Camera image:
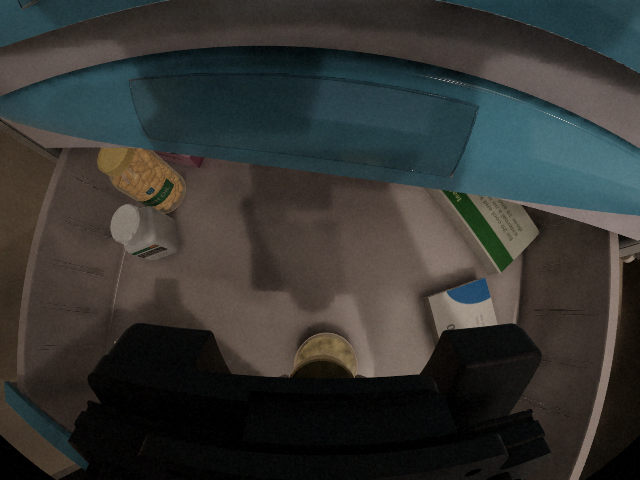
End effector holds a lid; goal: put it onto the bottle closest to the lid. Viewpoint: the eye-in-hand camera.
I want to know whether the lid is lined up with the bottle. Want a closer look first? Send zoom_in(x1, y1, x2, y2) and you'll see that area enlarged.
zoom_in(230, 310, 360, 440)
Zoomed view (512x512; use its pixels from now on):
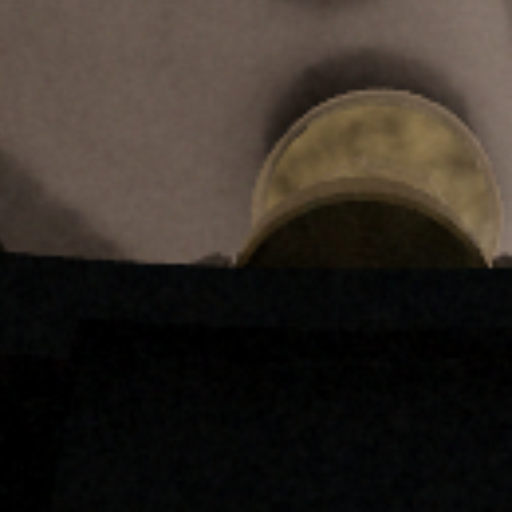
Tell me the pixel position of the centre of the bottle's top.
(371, 248)
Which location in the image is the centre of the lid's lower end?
(360, 299)
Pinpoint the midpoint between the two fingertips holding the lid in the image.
(353, 281)
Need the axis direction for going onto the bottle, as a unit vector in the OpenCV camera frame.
[0.06, 0.21, 0.98]
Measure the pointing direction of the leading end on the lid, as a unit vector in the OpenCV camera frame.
[-0.01, 0.16, 0.99]
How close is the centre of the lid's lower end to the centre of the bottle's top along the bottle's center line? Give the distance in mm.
Hard to tell from nearly end-on: about 25 to 46 mm. A look from the side would help.
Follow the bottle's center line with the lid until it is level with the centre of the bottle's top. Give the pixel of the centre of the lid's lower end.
(370, 246)
